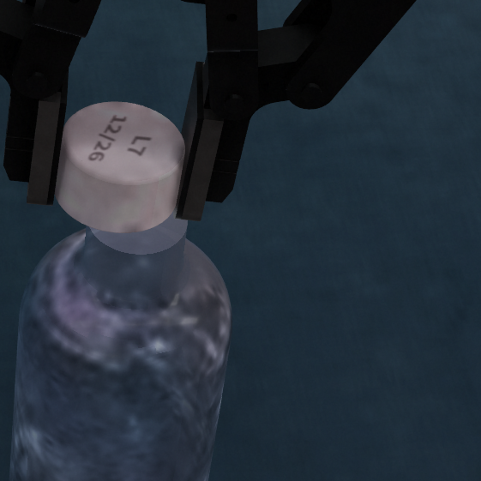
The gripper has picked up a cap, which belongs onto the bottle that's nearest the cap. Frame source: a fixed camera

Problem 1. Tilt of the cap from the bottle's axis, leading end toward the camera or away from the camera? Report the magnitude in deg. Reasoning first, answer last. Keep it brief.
If it were straight, the cap would be seen about 46° from end-on
It's seen about 49° from end-on
Its tail end leans 49 - 46 = 3° away from the camera, so its leading end points toward the camera
Answer: Toward, 3°
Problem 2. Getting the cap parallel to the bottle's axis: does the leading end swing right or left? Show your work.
Leading end at (115, 191)
10 mm back along its center line: (120, 162)
If it were straight, that would be at (117, 162)
The difference has a component of 2.1 px right
At about 3.93 px/mm, that's 2.1 / 3.93 = 0.5 mm
Its tail end leans asin(0.5 / 10) = 3° that way, so its leading end points left
Answer: Right
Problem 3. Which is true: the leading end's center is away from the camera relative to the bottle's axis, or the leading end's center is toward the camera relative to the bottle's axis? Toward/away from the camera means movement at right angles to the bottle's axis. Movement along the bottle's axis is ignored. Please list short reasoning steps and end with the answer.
Leading end at (115, 191), bottle at (137, 218)
Gap along the axis ≈ 5.0 mm
Pushed straight on, it lands at (114, 204)
Its miss has a component of 11.0 px away from the camera
Scale that way ≈ 2.7 px/mm
Offset = 11.0 / 2.7 = 4.1 mm
Answer: Away
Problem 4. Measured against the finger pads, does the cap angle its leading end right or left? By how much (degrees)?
0°
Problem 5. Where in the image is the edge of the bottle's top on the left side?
(86, 213)
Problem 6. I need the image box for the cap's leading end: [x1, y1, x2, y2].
[53, 150, 176, 233]
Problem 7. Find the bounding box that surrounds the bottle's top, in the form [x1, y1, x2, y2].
[87, 183, 186, 253]
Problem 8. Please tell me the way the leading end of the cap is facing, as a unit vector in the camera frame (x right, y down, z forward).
[-0.17, 0.75, 0.64]
